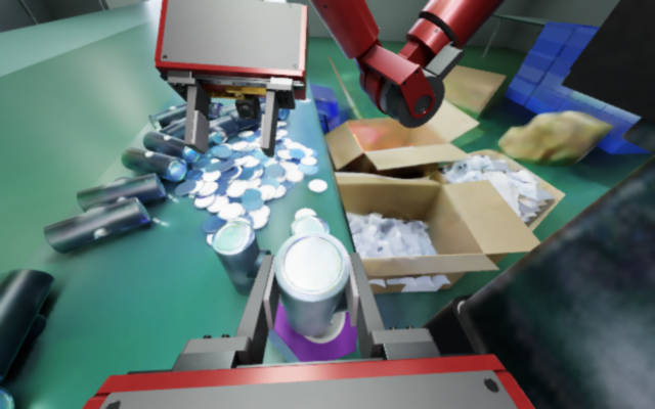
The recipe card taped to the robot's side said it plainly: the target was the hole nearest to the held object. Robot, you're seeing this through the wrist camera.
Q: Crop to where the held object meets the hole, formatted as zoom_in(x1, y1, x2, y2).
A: zoom_in(230, 190, 420, 380)
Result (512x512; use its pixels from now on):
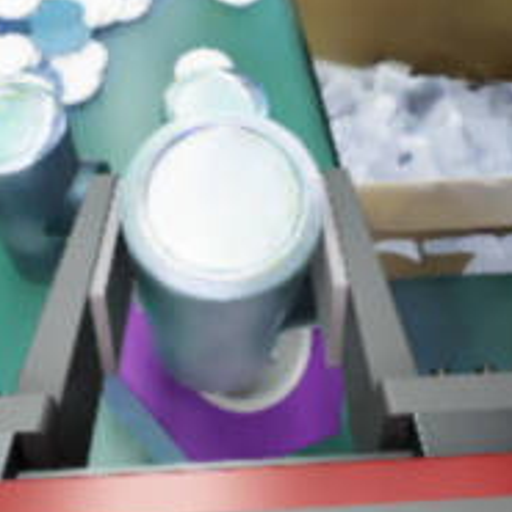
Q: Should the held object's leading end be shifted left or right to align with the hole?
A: Right
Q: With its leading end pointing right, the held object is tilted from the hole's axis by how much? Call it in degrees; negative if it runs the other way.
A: 14
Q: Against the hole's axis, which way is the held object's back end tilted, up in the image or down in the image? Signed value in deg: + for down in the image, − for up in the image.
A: -4
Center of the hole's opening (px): (244, 328)
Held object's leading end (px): (215, 321)
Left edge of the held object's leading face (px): (151, 322)
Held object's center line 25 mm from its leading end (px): (216, 301)
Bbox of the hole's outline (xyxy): [182, 263, 302, 400]
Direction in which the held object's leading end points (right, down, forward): [-0.08, 0.63, 0.77]
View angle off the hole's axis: 19°
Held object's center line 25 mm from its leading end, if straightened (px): (234, 308)
